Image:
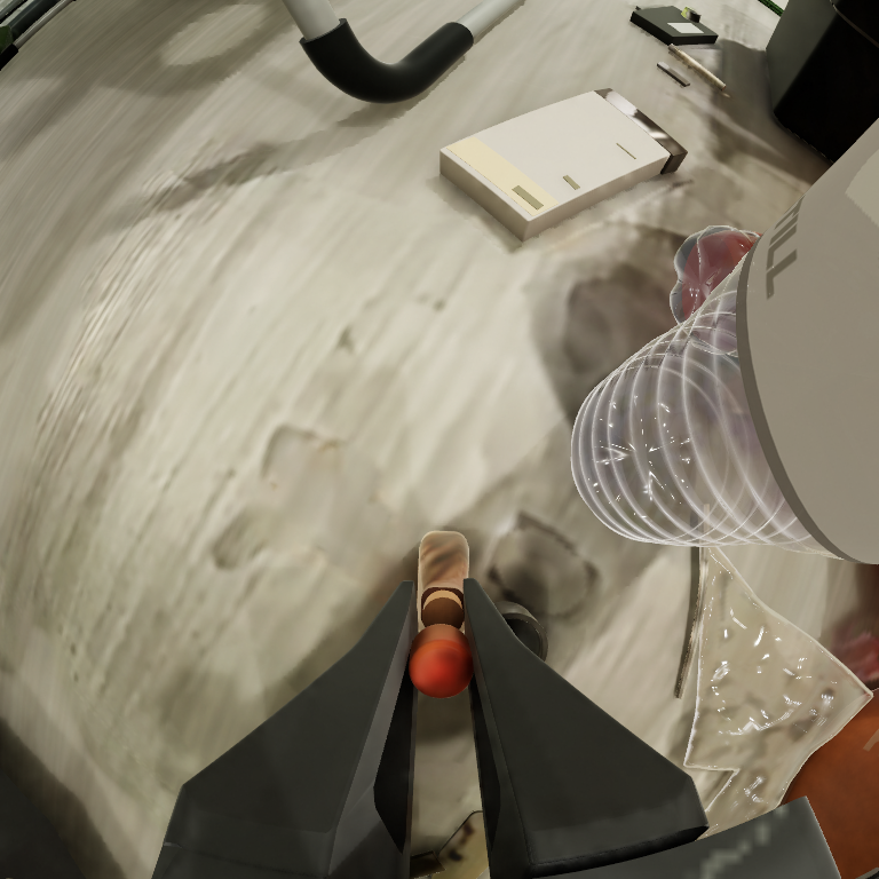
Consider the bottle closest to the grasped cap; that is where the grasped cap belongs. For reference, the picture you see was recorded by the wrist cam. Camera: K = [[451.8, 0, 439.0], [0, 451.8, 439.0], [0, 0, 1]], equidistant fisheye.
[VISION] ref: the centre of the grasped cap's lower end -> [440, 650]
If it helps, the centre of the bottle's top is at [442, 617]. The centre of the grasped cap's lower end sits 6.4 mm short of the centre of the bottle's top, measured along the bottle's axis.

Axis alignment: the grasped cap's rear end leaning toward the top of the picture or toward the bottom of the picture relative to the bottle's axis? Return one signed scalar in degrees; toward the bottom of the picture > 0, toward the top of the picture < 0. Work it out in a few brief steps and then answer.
Leading end at [440, 650]
10 mm back along its center line: [441, 665]
If it were straight, that would be at [440, 666]
The difference has a component of 0.2 px toward the top of the picture
At about 4.8 px/mm, that's 0.2 / 4.8 = 0.0 mm
Its rear end leans asin(0.0 / 10) = 0° that way
So: 0

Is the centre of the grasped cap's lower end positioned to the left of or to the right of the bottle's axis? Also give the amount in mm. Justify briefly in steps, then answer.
Leading end at [440, 650], bottle at [442, 617]
Gap along the axis ≈ 6.4 mm
Pushed straight on, it lands at [440, 642]
Its miss has a component of 2.0 px left
Scale that way ≈ 4.5 px/mm
Offset = 2.0 / 4.5 = 0.4 mm
So: 0.4 mm left

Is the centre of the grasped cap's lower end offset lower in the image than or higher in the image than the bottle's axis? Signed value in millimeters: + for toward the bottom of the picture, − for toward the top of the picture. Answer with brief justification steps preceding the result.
Leading end at [440, 650], bottle at [442, 617]
Gap along the axis ≈ 6.4 mm
Pushed straight on, it lands at [440, 642]
Its miss has a component of 24.9 px toward the bottom of the picture
Scale that way ≈ 4.22 px/mm
Offset = 24.9 / 4.22 = 5.9 mm
So: 5.9
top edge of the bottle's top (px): [442, 597]
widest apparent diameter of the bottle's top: 42 px
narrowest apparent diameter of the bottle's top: 39 px
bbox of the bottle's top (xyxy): [421, 597, 463, 636]
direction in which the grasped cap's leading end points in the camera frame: [0.00, 0.16, 0.99]
